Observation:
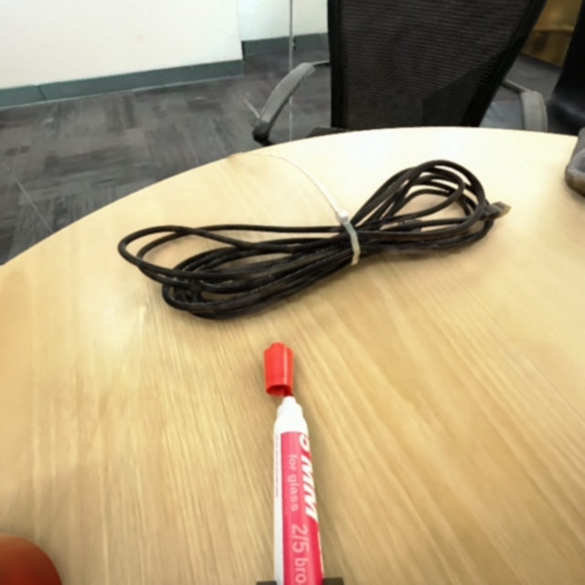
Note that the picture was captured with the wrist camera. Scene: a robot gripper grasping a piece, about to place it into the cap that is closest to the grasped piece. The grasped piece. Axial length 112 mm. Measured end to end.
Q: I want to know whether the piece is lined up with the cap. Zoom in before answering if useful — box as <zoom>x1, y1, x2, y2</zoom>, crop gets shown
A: <zoom>240, 340, 340, 440</zoom>
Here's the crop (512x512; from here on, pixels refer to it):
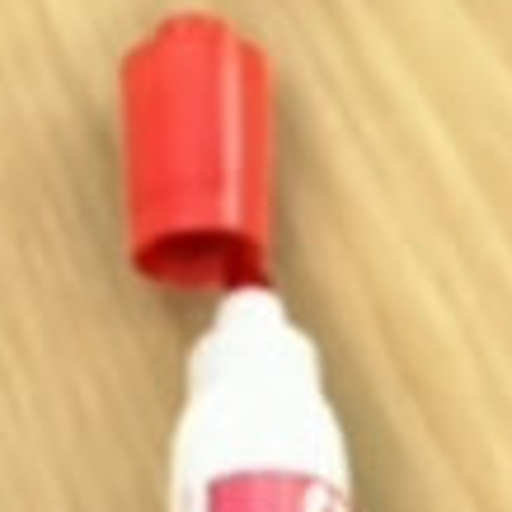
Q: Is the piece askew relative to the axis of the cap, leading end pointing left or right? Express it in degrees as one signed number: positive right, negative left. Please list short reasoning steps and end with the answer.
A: Leading end at (240, 259)
20 mm back along its center line: (249, 420)
If it were straight, that would be at (248, 448)
The difference has a component of 1.3 px right
At about 10.2 px/mm, that's 1.3 / 10.2 = 0.1 mm
Its back end leans asin(0.1 / 20) = 0° that way
Answer: 0
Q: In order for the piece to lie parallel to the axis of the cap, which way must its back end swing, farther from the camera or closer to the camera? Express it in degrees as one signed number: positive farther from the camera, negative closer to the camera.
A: 16
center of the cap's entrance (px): (197, 257)
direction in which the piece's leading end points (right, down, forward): [-0.05, -0.54, 0.84]
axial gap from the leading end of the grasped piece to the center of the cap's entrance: 1.9 mm
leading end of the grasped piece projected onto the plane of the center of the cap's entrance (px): (240, 242)
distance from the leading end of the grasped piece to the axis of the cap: 5.7 mm
